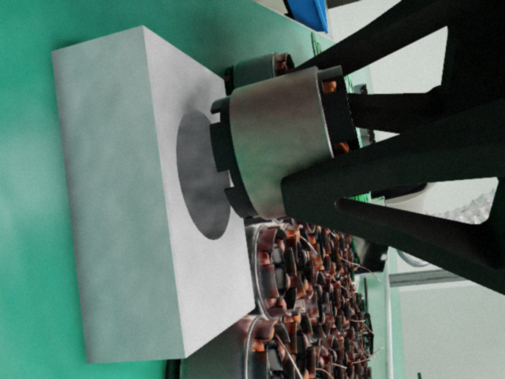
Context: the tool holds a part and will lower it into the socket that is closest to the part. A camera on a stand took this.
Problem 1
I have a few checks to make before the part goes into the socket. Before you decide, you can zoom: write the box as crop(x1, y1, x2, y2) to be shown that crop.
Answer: crop(110, 40, 390, 320)
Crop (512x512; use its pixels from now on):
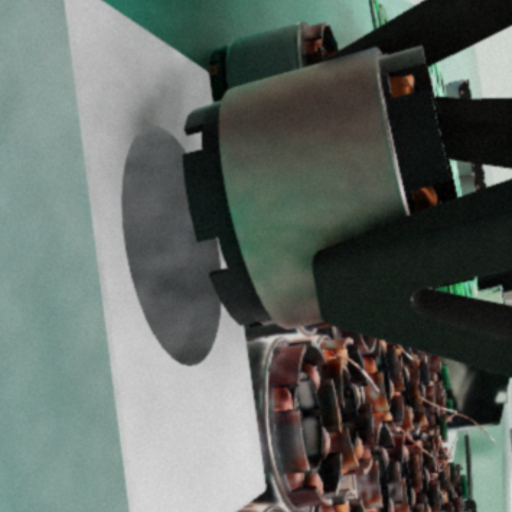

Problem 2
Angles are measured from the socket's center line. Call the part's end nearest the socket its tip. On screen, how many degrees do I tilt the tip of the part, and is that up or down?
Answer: 3°, up

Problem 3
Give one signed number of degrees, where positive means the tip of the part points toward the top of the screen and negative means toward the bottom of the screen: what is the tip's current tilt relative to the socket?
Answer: -3

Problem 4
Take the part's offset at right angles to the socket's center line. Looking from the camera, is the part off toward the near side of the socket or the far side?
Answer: Near side

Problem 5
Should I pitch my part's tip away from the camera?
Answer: Yes.

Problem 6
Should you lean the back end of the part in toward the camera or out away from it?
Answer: toward
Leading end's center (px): (225, 218)
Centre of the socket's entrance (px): (177, 245)
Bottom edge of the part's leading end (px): (251, 326)
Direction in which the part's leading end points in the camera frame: [-0.95, 0.21, 0.24]

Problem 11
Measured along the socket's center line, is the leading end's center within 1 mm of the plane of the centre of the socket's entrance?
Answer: No
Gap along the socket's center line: 12 mm
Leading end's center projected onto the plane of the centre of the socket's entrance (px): (164, 229)
